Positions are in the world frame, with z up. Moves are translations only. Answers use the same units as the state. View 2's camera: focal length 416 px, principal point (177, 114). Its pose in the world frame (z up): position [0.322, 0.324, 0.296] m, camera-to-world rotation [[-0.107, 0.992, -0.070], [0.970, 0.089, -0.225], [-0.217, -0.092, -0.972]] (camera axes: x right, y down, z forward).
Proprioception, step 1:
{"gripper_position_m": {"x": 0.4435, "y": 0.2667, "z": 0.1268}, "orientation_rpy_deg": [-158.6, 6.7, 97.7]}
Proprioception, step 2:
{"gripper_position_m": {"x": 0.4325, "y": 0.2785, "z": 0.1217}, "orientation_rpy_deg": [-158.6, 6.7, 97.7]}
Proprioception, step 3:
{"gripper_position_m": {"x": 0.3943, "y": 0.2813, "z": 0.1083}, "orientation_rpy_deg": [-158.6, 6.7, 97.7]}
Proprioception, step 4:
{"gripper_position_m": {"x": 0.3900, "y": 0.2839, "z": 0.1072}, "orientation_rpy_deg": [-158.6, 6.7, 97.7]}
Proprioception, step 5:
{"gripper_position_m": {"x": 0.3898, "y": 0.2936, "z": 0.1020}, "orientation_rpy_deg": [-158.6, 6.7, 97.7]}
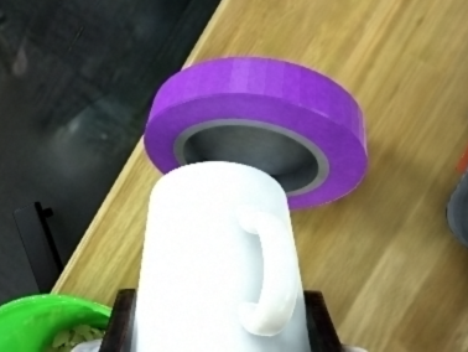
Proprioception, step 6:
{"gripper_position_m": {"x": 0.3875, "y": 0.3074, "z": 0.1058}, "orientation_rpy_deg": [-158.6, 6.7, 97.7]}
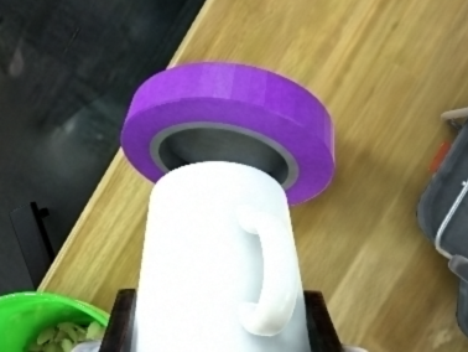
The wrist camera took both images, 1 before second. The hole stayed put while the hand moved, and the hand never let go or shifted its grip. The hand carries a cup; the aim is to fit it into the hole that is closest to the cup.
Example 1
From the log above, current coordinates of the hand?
{"x": 0.3875, "y": 0.3074, "z": 0.1058}

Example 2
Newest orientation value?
[-158.6, 6.7, 97.7]

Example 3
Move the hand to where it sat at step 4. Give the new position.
{"x": 0.3900, "y": 0.2839, "z": 0.1072}
